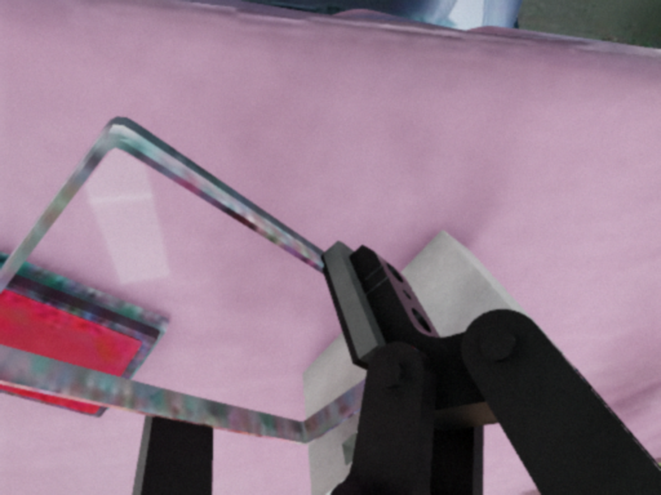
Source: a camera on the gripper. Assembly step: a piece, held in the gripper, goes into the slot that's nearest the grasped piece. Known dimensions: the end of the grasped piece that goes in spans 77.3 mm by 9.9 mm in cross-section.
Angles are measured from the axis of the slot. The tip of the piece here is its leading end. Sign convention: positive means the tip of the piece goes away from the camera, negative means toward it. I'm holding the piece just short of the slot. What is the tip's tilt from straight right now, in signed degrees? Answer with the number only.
15

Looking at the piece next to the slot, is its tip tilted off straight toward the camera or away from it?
Its tip is tilted off away from the camera.

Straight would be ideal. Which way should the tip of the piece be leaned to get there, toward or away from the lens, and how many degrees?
Toward the lens, 15°

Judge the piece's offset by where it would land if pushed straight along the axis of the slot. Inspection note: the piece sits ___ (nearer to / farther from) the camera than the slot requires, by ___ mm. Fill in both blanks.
Farther from, 3.2 mm

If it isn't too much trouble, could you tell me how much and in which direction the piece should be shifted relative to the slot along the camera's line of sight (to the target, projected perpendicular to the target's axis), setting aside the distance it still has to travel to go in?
3.2 mm toward the camera

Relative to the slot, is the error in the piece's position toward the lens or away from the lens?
Away from the lens
